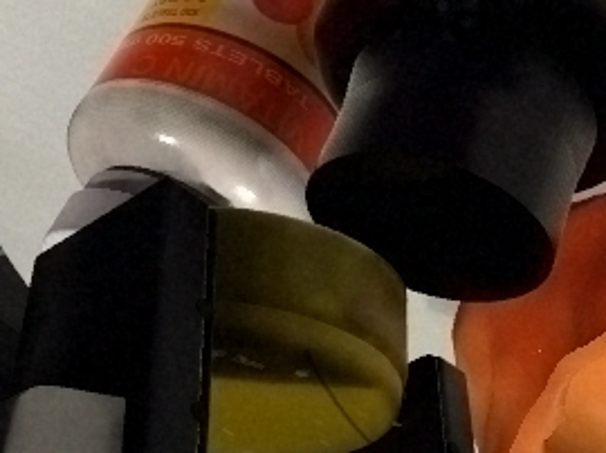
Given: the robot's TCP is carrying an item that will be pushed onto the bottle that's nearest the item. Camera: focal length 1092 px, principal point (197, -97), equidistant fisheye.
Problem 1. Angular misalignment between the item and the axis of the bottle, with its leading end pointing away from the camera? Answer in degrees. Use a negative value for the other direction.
3

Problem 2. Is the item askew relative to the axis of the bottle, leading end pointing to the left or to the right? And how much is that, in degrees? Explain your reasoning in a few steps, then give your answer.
Leading end at (238, 294)
10 mm back along its center line: (227, 369)
If it were straight, that would be at (203, 363)
The difference has a component of 24.1 px to the right
At about 8.69 px/mm, that's 24.1 / 8.69 = 2.8 mm
Its rear end leans asin(2.8 / 10) = 16° that way, so its leading end points to the left
Final answer: 16° left

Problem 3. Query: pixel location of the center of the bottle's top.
(427, 233)

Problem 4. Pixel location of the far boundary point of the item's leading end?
(221, 357)

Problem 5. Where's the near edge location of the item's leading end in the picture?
(260, 210)

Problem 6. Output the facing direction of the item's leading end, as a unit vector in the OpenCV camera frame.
[0.15, -0.67, 0.73]

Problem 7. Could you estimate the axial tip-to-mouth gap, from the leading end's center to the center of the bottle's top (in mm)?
16.9

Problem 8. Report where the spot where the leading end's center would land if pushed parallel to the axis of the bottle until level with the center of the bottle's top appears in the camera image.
(292, 184)
